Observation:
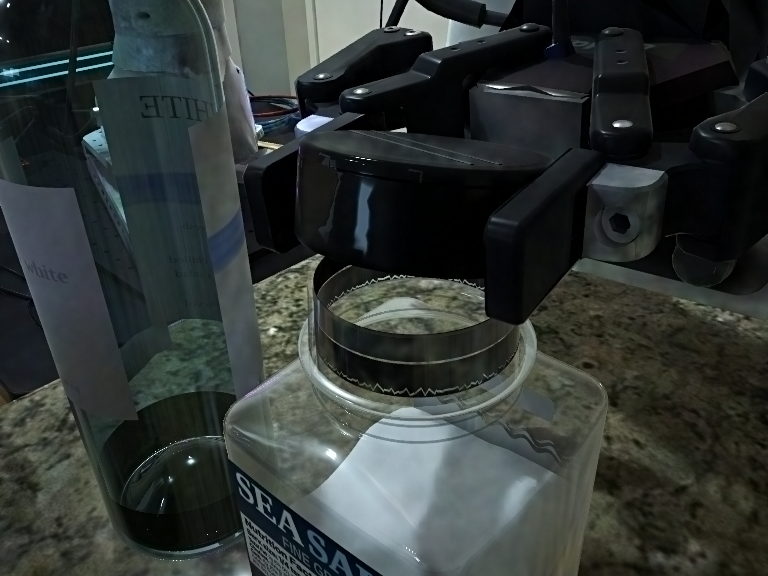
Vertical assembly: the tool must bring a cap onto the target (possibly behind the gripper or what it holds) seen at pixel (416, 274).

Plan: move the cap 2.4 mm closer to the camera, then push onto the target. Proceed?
No. Swing the cap's rear end 6.3° left and 13.9° closer to the camera, pivoting on its bottom. Then make that move, and push it straight on.
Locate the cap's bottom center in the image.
(418, 240)
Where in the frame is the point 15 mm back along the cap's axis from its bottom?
(425, 173)
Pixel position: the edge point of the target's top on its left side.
(307, 275)
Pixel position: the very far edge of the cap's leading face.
(415, 214)
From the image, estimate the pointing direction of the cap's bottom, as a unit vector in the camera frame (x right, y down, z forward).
[-0.09, 0.94, 0.32]
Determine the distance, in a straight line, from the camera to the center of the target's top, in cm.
15.8 cm
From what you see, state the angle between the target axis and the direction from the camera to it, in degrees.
59.0
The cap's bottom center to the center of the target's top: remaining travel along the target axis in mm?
7.1 mm
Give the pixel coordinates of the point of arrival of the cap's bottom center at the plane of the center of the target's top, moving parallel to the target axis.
(418, 268)
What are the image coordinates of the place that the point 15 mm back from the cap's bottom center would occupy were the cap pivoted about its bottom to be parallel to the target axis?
(418, 177)
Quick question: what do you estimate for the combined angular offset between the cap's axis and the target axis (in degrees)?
15.3
